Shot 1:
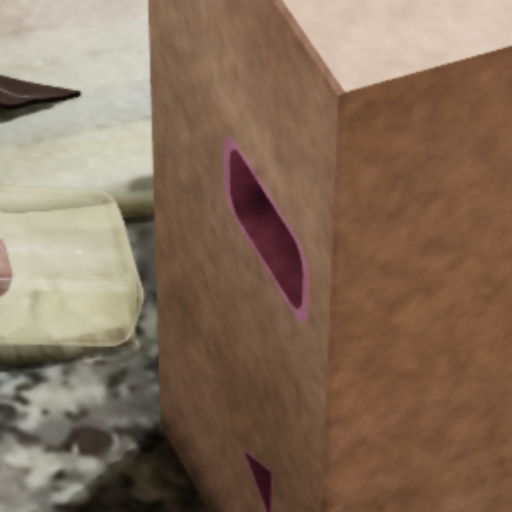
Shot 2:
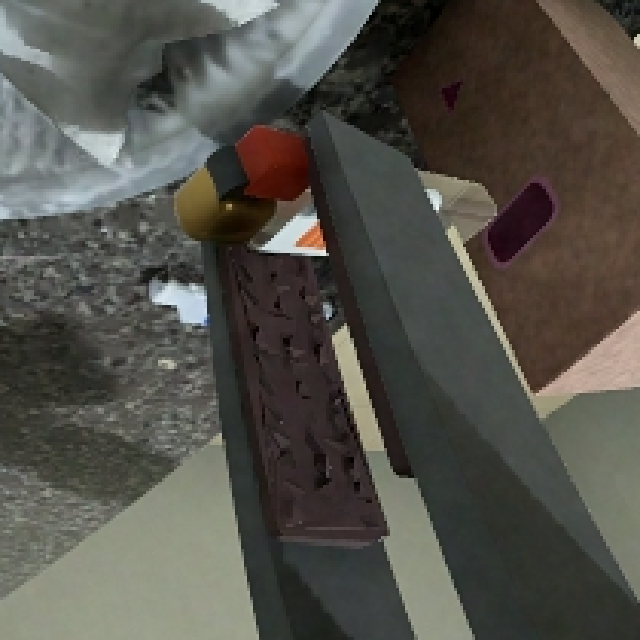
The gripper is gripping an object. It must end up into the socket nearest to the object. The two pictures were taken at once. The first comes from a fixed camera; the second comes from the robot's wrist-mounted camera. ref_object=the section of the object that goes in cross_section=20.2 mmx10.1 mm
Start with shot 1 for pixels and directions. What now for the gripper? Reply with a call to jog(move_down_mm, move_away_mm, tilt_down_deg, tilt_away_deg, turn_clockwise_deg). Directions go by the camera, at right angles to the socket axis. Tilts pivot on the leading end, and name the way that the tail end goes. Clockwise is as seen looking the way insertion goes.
jog(0.2, 2.7, 18, 4, 0)
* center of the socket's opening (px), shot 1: (265, 228)
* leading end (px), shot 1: (126, 268)
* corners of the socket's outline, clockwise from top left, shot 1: (229, 137), (303, 253), (301, 320), (229, 205)
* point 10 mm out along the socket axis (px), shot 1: (189, 251)
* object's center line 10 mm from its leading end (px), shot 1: (43, 264)
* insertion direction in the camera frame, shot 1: [0.86, -0.30, 0.41]
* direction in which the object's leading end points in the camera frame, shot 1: [0.88, 0.01, 0.48]
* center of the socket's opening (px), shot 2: (519, 223)
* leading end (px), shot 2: (461, 223)
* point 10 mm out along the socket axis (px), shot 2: (489, 217)
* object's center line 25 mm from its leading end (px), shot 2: (397, 214)
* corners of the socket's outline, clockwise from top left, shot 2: (537, 176), (557, 211), (500, 268), (483, 233)
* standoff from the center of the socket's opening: 19 mm
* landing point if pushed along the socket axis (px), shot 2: (518, 234)
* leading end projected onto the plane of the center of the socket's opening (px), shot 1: (271, 225)

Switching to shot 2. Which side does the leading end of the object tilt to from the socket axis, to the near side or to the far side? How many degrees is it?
18° to the far side

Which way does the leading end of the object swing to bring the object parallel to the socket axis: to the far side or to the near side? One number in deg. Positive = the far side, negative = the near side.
-18
